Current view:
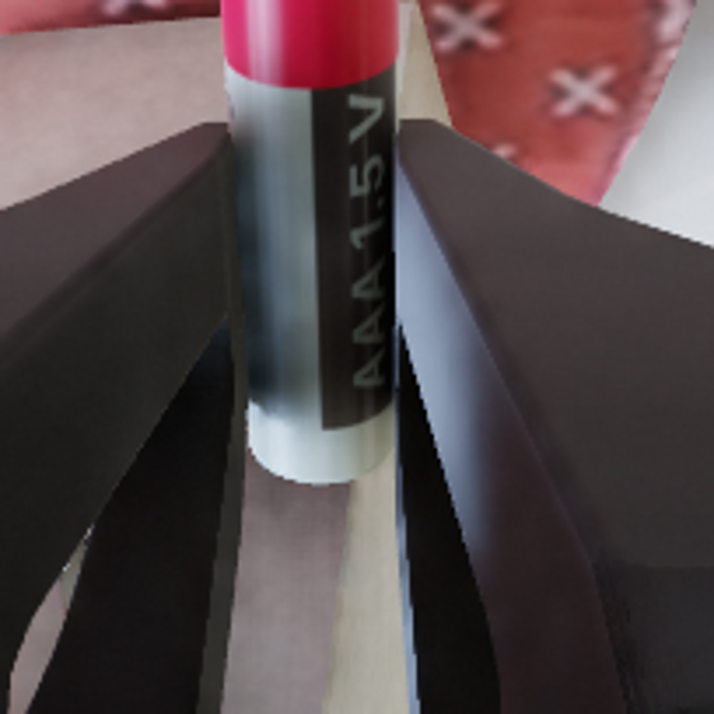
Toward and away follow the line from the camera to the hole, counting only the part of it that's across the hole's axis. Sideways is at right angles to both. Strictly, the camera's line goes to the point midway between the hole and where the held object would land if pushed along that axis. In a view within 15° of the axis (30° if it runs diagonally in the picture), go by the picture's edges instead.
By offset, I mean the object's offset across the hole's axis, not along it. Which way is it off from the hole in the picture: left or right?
Right

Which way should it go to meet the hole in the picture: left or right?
Left

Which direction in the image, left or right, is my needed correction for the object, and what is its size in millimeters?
Left, 16.9 mm

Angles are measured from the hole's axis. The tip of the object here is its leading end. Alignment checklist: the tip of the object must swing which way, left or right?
right

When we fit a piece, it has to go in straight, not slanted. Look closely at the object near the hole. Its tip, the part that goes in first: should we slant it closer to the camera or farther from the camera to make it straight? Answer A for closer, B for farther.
B

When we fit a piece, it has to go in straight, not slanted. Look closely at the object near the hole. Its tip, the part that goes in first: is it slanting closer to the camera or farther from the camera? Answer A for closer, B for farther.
A
